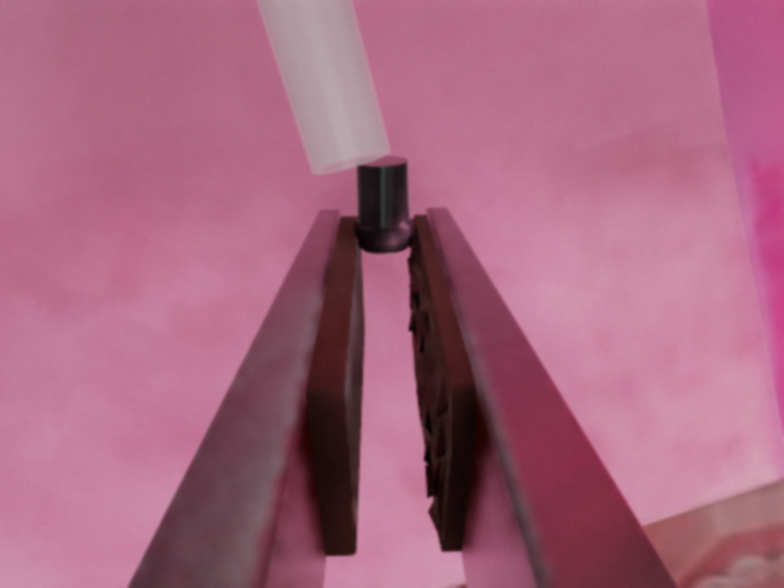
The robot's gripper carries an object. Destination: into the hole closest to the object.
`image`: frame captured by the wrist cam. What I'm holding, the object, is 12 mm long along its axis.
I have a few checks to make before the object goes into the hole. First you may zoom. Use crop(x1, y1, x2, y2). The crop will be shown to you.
crop(280, 80, 490, 290)
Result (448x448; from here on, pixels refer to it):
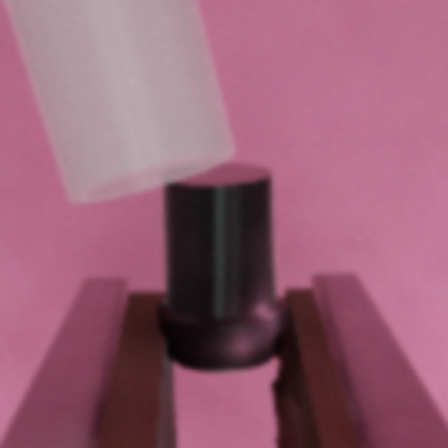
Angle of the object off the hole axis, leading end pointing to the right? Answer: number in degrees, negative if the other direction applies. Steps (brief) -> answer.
Leading end at (216, 173)
10 mm back along its center line: (222, 326)
If it were straight, that would be at (256, 324)
The difference has a component of 33.8 px to the left
At about 15.07 px/mm, that's 33.8 / 15.07 = 2.2 mm
Its back end leans asin(2.2 / 10) = 13° that way, so its leading end points to the right
Answer: 13
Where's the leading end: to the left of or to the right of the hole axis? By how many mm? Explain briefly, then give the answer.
Leading end at (216, 173), hole at (151, 175)
Gap along the axis ≈ 1.8 mm
Pushed straight in, it lands at (209, 144)
Its miss has a component of 63.2 px to the right
Scale that way ≈ 17.12 px/mm
Offset = 63.2 / 17.12 = 3.7 mm
Answer: Right, 3.7 mm
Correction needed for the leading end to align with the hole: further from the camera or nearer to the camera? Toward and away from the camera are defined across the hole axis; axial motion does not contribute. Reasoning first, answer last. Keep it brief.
Leading end at (216, 173), hole at (151, 175)
Gap along the axis ≈ 1.8 mm
Pushed straight in, it lands at (209, 144)
Its miss has a component of 14.2 px further from the camera
Scale that way ≈ 1.97 px/mm
Offset = 14.2 / 1.97 = 7.2 mm
Answer: Nearer
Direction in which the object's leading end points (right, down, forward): [-0.03, -0.90, -0.44]
